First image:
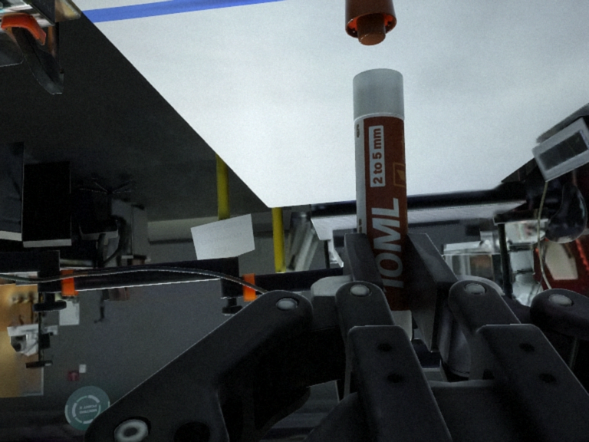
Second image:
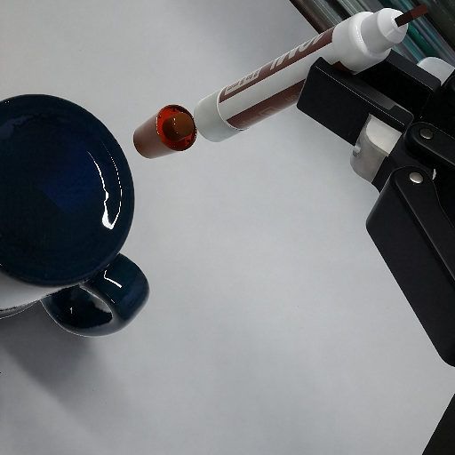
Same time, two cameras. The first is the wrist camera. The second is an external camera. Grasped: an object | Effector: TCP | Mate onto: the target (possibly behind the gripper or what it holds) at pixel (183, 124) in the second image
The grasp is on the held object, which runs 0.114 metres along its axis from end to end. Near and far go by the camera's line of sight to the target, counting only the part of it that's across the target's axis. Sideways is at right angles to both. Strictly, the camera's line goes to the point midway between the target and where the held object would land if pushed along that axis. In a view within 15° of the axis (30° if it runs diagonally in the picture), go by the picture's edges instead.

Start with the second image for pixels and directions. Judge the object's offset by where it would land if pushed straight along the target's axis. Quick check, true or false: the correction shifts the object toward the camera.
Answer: True
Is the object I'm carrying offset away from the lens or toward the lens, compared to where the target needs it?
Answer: It's offset away from the lens.
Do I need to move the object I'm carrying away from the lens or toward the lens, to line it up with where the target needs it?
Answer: I need to move it toward the lens.
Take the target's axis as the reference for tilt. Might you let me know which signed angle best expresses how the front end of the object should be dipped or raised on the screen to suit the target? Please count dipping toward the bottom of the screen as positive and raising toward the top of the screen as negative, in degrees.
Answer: -2°
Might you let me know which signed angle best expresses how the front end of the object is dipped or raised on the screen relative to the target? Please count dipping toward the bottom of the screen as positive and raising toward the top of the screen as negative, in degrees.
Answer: +2°
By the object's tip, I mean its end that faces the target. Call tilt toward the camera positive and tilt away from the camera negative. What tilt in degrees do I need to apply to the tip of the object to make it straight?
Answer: -3°
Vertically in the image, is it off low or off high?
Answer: Low
